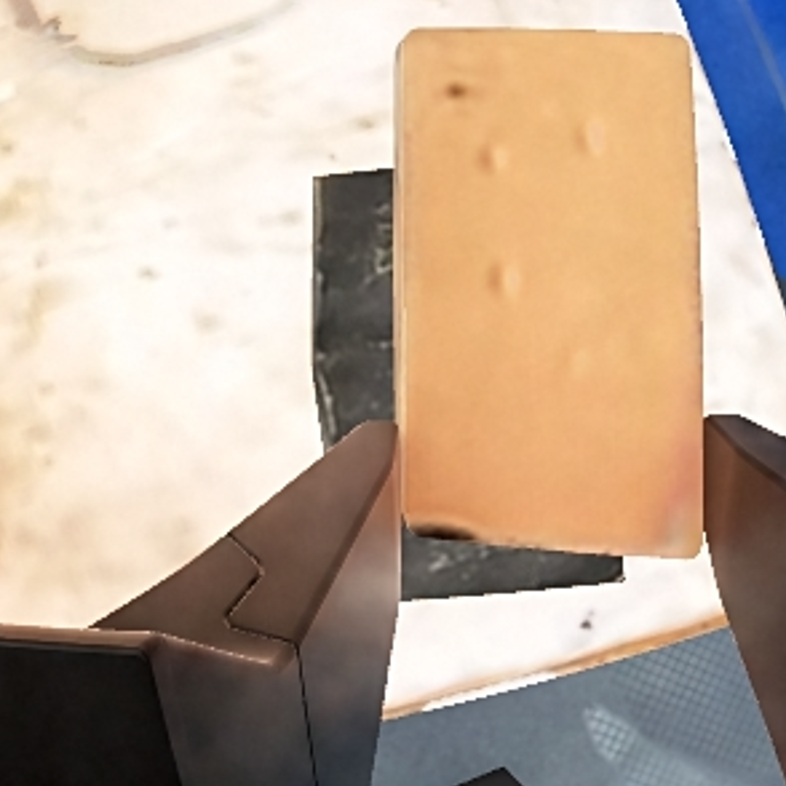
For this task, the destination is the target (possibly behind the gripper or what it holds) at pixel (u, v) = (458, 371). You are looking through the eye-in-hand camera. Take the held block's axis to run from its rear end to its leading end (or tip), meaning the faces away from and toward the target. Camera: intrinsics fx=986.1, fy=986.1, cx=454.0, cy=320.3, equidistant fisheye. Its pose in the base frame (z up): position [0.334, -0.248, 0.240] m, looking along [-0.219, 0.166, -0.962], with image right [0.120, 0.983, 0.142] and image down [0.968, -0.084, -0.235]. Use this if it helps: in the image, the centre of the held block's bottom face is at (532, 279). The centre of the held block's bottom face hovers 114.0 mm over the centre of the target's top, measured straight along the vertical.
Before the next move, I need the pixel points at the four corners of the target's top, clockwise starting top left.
(294, 168), (564, 152), (628, 579), (337, 618)
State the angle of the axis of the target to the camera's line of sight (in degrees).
13.6°
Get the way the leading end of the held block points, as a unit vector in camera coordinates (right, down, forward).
[-0.07, 0.08, 0.99]
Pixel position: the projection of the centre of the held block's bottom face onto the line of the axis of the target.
(587, 206)
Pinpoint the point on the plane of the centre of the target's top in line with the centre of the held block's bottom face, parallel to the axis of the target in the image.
(426, 412)
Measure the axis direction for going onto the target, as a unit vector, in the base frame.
[0.00, 0.00, -1.00]
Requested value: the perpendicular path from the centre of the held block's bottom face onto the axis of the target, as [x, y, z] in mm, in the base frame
[-9.1, 8.6, 0.0]
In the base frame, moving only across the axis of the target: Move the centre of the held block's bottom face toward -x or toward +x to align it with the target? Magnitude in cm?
-x, 0.91 cm
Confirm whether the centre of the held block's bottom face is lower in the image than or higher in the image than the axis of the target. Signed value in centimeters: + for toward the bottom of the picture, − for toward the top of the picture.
1.01
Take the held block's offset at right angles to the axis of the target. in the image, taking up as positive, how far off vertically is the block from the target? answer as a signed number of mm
-10.1 mm
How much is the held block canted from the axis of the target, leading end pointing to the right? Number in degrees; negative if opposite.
4.3
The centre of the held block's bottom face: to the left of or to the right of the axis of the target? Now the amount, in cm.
left, 0.74 cm
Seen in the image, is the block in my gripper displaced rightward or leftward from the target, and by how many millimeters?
Leftward, 7.4 mm
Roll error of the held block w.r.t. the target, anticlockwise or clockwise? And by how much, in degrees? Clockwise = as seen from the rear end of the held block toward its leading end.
clockwise, 5.4°
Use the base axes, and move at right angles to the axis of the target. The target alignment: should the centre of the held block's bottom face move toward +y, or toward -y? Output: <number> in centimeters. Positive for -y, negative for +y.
-0.86
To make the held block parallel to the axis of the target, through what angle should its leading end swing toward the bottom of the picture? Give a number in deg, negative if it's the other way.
9.4
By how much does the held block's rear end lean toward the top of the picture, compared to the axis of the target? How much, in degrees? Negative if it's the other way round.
-9.4
